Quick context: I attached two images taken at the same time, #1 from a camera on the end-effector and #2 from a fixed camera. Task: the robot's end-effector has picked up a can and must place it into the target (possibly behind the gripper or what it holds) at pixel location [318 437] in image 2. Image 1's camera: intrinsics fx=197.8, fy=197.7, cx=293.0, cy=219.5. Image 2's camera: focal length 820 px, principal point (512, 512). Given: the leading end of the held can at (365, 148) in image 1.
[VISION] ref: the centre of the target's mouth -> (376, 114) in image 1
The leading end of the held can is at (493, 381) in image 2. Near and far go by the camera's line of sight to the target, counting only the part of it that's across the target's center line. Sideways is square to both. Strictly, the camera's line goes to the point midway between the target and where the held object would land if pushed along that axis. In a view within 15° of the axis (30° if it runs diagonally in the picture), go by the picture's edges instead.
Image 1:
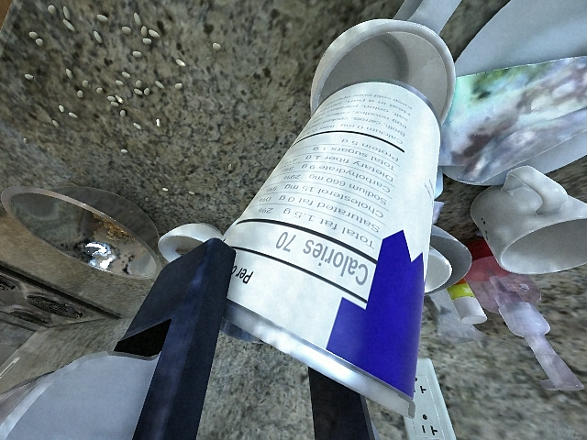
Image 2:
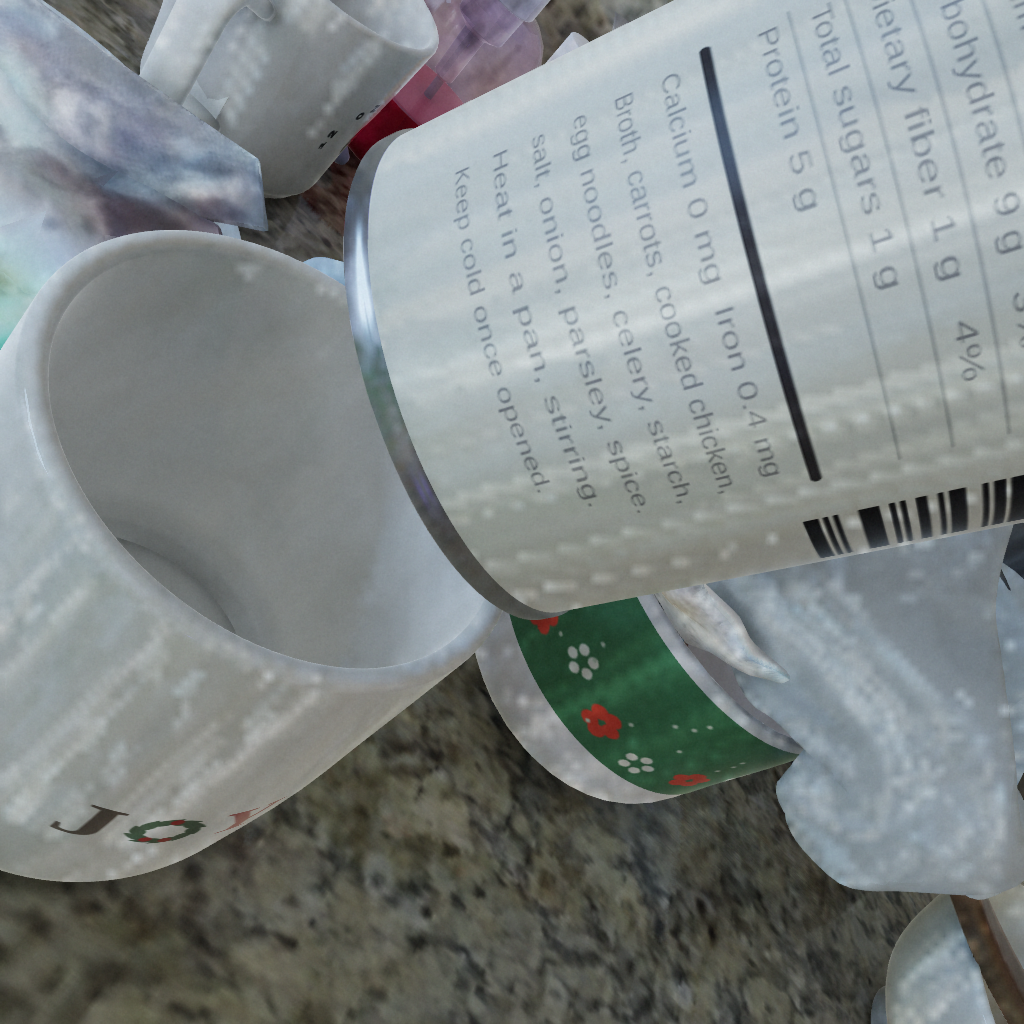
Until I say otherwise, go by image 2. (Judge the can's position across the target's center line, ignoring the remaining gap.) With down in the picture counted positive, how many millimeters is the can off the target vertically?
13 mm
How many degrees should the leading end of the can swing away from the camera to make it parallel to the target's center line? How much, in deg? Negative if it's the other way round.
+4
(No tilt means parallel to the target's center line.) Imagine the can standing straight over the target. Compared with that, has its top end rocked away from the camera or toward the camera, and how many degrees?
Away from the camera, 4 degrees.
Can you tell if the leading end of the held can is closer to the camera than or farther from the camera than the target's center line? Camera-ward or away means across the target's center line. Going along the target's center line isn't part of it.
farther
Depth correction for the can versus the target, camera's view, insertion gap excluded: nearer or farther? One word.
nearer
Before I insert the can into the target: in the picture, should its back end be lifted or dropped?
Lifted
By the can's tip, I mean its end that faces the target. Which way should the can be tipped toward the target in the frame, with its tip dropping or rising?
dropping
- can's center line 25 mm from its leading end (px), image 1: (354, 175)
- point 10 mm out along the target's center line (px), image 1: (379, 119)
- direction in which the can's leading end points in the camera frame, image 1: [0.42, -0.77, 0.48]
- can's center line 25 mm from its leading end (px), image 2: (646, 330)
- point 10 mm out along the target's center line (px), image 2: (351, 402)
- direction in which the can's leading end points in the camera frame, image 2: [-0.89, 0.22, 0.40]
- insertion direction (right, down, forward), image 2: [-0.65, 0.50, 0.56]
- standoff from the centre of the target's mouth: 28 mm
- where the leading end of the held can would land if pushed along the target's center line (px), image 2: (390, 476)
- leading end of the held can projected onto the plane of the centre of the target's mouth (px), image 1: (360, 132)
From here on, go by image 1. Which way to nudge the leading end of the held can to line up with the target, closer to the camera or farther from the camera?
closer
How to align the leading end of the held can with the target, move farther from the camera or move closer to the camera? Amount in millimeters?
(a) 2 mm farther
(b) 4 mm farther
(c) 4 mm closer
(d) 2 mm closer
c
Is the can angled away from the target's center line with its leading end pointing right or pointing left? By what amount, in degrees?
23° right
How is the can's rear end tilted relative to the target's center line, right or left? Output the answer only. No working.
left
